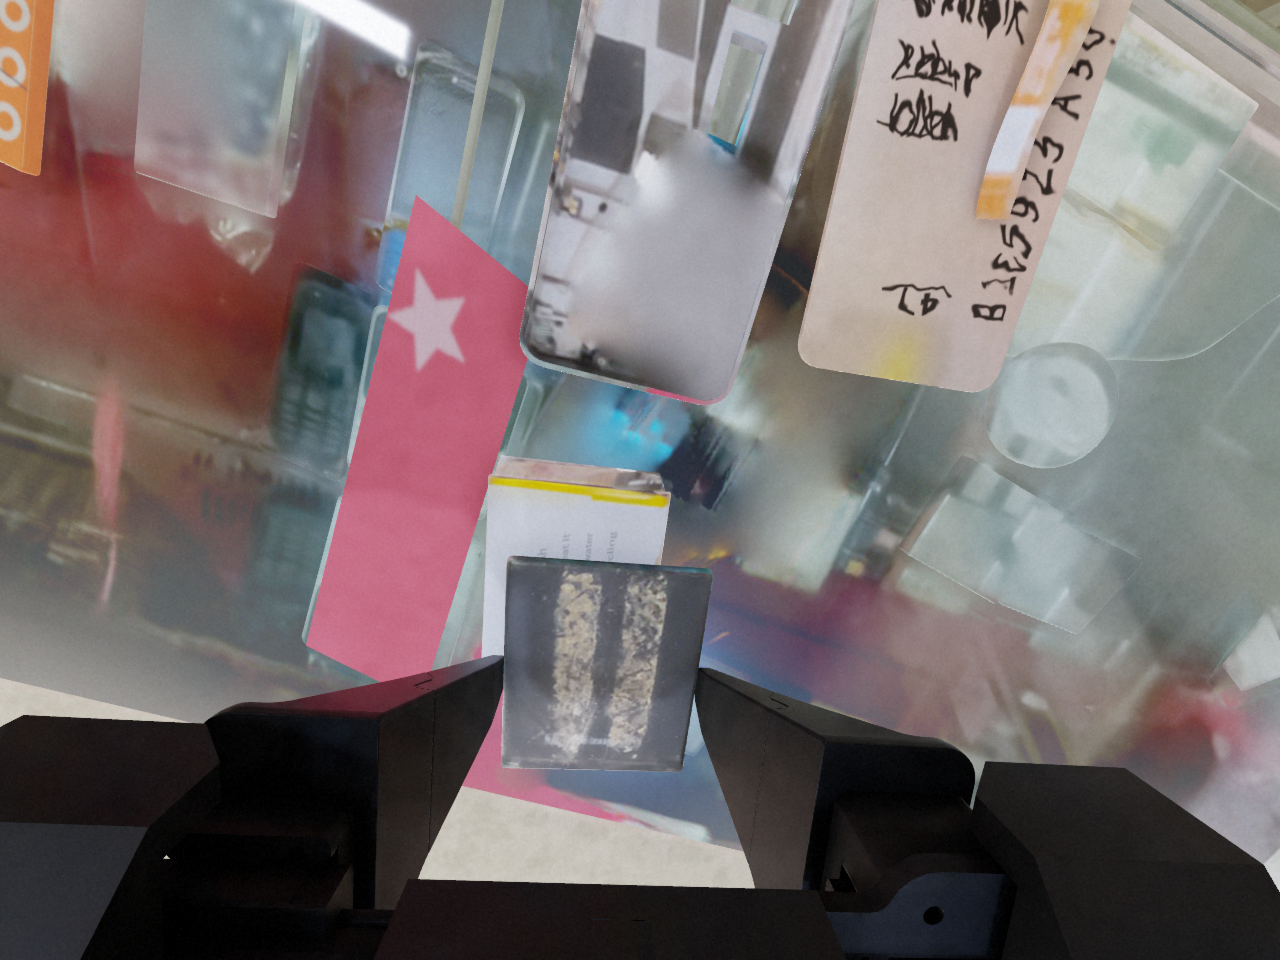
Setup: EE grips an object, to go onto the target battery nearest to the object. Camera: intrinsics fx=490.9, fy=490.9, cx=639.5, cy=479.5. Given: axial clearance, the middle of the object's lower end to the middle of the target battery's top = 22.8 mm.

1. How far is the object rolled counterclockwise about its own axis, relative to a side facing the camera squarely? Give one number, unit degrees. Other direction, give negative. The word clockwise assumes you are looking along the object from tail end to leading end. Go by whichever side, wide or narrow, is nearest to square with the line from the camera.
-4
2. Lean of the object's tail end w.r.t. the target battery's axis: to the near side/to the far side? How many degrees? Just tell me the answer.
1° to the near side
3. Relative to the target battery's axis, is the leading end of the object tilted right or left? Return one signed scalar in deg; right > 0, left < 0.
0
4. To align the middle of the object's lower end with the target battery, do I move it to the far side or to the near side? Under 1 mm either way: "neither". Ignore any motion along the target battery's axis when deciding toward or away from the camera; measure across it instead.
near side
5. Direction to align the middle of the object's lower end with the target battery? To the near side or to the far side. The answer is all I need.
near side
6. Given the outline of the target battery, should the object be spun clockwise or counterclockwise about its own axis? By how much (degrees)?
1° clockwise
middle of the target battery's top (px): [570, 595]
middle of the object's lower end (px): [602, 667]
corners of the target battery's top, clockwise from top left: [485, 475], [672, 493], [641, 696], [479, 686]
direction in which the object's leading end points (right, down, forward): [-0.07, -0.29, 0.95]
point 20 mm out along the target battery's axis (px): [565, 629]
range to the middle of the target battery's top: 18.0 cm
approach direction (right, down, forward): [-0.06, -0.31, 0.95]
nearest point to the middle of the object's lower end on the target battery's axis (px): [565, 635]
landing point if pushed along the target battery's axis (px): [602, 625]
